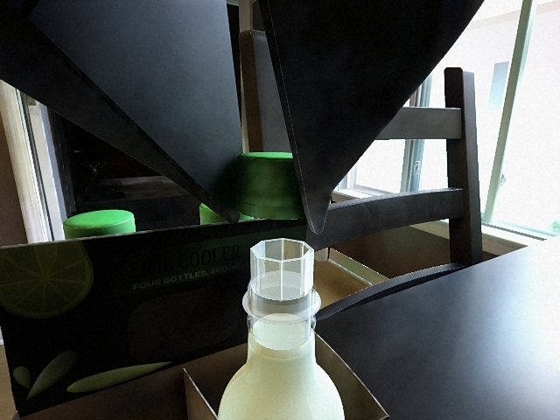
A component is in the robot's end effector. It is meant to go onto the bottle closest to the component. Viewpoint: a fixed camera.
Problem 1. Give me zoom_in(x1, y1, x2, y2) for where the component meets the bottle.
zoom_in(230, 120, 390, 280)
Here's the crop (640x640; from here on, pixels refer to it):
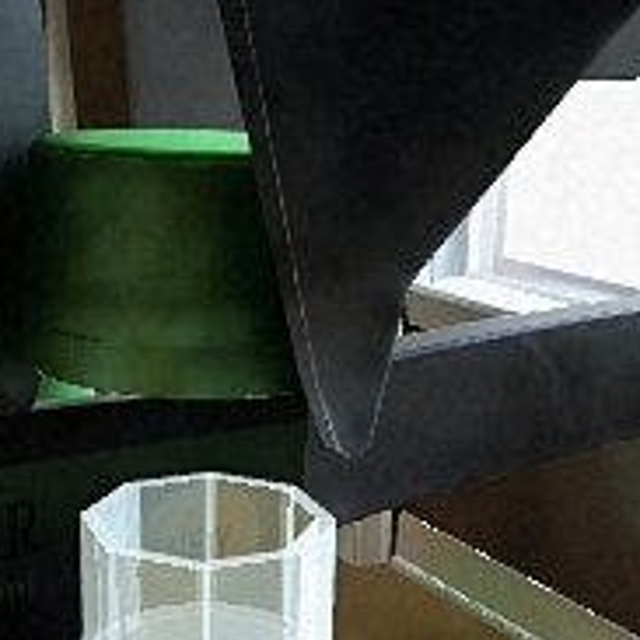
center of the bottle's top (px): [206, 516]
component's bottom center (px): [188, 356]
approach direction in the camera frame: [0.00, 0.96, 0.26]
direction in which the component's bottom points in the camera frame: [-0.03, 0.97, 0.24]
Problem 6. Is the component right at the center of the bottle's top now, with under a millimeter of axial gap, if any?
no
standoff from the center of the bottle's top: 13.6 mm
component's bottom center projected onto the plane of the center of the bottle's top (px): [188, 518]
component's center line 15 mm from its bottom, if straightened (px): [188, 162]
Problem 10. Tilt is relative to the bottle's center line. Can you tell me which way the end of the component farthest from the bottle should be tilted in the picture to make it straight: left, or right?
Left
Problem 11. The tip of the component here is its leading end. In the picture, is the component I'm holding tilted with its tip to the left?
Yes
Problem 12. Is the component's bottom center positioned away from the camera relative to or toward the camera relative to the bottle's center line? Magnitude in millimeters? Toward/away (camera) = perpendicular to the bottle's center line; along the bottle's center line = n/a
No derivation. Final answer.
toward, 0.5 mm
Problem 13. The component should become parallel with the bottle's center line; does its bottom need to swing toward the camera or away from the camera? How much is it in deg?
away, 1°
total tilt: 2°
